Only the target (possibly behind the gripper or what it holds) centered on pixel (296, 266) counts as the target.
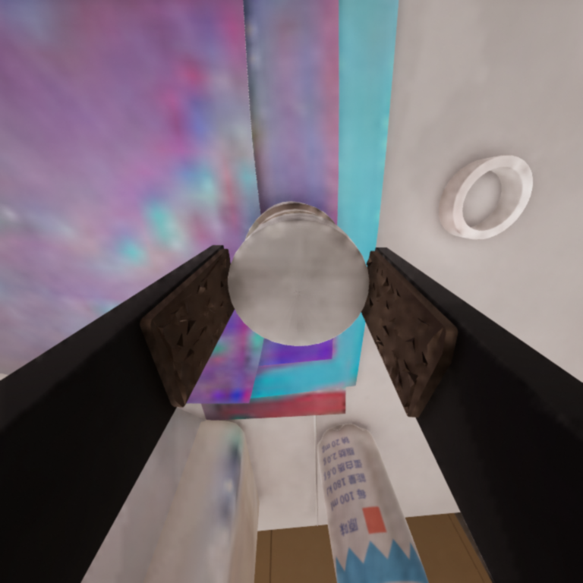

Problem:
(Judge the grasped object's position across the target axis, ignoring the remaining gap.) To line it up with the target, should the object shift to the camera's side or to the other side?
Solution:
the camera's side
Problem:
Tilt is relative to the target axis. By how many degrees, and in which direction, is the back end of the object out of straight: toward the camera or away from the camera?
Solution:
3°, away from the camera
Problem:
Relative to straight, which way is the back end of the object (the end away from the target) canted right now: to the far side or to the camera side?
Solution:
Far side
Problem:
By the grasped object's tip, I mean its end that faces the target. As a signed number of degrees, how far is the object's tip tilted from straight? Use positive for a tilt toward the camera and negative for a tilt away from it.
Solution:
+3°
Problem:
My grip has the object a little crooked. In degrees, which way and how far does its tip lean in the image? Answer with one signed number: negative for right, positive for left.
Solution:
-6°
